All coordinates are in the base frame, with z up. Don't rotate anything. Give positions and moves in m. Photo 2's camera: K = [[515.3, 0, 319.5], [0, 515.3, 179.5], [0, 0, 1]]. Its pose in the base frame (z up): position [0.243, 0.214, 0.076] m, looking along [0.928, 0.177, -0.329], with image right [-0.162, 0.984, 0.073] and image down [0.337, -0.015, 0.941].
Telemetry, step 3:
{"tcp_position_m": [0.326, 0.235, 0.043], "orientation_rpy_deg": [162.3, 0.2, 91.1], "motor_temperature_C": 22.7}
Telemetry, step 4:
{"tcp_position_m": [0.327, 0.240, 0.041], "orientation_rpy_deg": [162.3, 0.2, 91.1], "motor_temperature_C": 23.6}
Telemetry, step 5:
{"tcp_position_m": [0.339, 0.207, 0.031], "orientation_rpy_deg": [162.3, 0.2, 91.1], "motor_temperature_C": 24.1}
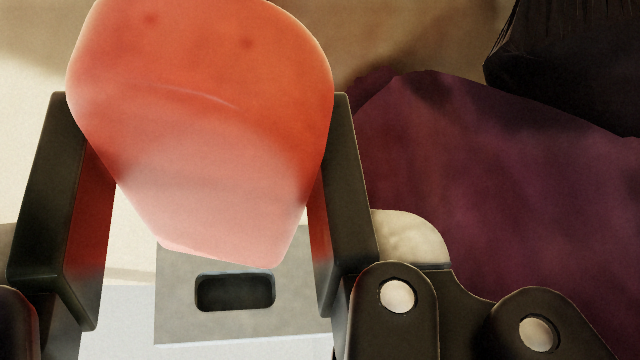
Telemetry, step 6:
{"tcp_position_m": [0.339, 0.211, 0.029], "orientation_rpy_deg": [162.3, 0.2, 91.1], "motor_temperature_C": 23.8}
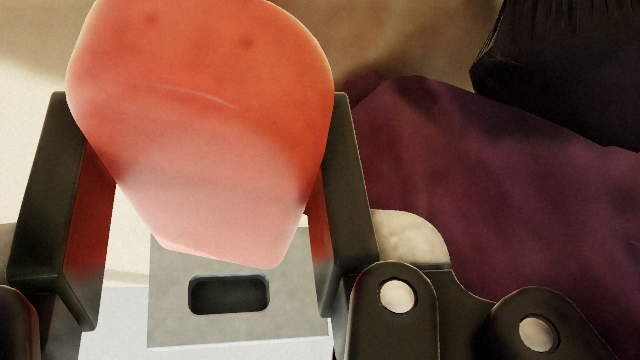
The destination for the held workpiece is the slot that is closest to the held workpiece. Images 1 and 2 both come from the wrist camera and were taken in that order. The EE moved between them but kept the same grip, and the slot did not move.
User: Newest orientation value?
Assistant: [162.3, 0.2, 91.1]
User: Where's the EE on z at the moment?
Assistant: 0.029
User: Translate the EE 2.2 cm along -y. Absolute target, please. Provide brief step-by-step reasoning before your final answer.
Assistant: Now at [0.339, 0.211, 0.029]
Move by [0.000, -0.022, 0.000]
x: 0.339 + 0.000 = 0.339
y: 0.211 - 0.022 = 0.189
z: 0.029 + 0.000 = 0.029
Answer: [0.339, 0.189, 0.029]
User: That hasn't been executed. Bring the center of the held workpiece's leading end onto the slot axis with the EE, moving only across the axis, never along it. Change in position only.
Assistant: [0.000, 0.001, 0.005]
